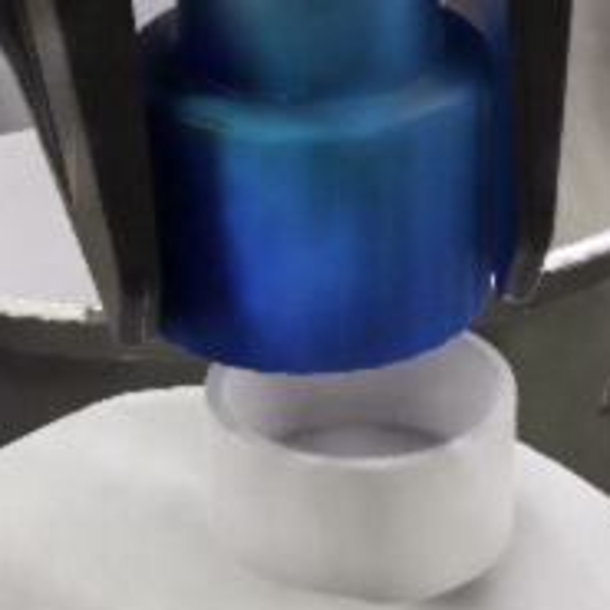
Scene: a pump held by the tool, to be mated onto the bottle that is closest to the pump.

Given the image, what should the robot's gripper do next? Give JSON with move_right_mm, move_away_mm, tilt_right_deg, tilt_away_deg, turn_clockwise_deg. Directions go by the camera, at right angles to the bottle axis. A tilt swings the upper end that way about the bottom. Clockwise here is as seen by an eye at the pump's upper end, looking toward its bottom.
{"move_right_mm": 4.0, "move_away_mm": -2.9, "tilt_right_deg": 0, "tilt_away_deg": 0, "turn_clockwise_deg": 0}
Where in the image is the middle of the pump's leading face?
[311, 289]
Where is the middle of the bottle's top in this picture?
[360, 383]
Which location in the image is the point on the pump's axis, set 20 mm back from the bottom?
[307, 68]
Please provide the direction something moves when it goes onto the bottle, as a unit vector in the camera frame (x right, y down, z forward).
[-0.02, 0.79, 0.61]
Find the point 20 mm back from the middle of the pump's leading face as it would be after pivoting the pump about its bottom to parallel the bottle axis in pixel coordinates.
[308, 69]
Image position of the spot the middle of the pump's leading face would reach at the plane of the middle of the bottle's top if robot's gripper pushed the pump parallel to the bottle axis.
[312, 366]
